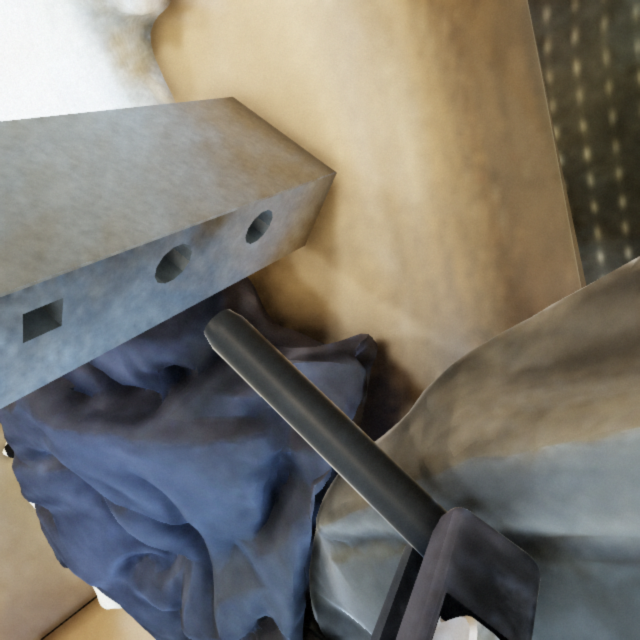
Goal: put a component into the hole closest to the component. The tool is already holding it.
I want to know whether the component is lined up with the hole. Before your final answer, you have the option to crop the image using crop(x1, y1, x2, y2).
crop(100, 150, 420, 470)
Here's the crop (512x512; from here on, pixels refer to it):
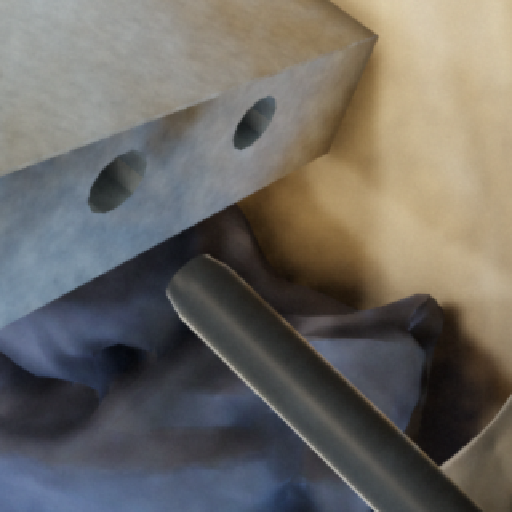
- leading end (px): [187, 275]
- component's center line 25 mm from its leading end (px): [298, 383]
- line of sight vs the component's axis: 69°
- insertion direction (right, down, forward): [-0.76, -0.61, 0.21]
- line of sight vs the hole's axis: 61°
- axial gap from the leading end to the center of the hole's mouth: 19 mm
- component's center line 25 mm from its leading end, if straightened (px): [305, 375]
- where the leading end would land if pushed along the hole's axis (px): [105, 205]
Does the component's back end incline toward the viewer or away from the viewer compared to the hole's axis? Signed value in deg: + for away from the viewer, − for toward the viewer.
0
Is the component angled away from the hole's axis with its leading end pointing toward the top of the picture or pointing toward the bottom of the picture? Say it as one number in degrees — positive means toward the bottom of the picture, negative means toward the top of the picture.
-4
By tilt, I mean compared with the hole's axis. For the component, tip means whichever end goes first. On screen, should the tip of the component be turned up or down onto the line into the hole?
down
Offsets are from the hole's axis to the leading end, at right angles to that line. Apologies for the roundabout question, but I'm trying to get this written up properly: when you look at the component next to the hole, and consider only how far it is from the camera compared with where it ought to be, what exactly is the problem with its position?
It's too far from the camera
